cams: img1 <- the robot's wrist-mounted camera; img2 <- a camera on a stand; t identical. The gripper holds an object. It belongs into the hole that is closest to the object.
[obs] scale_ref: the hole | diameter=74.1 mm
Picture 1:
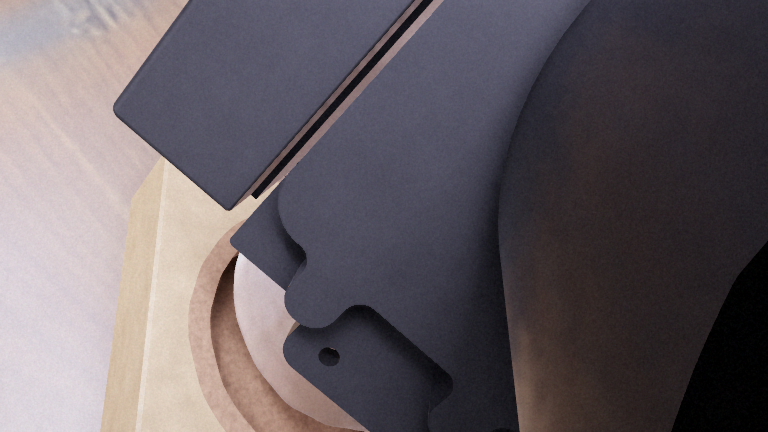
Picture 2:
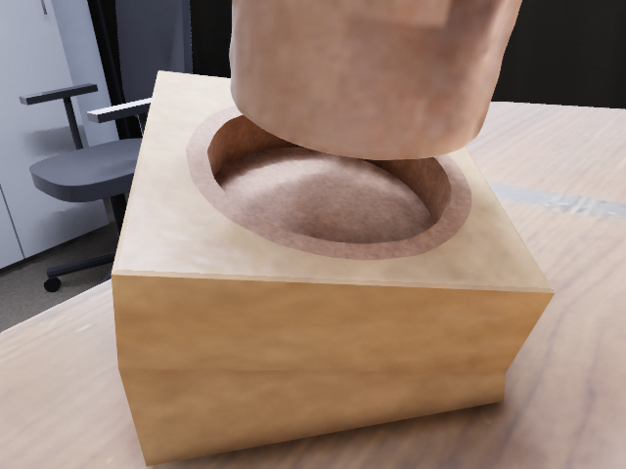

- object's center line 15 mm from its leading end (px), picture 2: (364, 51)

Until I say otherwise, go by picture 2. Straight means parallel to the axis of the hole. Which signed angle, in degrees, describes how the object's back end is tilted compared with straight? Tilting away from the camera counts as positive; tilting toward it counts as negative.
+3.4°

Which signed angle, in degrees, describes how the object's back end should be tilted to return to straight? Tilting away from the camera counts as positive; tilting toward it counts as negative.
-3.4°
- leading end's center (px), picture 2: (355, 103)

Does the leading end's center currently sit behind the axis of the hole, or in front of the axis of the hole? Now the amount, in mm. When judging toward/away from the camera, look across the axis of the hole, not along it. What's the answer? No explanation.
3.8 mm behind

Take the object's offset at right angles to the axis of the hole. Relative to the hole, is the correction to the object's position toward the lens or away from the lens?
Toward the lens

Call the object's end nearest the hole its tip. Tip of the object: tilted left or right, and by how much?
Right by 3.7°

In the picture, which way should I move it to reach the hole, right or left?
left
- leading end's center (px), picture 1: (352, 301)
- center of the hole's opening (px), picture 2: (331, 163)
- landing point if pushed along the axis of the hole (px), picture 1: (318, 323)
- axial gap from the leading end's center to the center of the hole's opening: 18.8 mm
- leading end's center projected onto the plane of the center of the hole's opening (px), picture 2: (342, 159)
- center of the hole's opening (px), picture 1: (327, 336)

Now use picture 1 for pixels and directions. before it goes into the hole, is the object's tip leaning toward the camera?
no

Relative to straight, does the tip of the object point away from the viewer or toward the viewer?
away
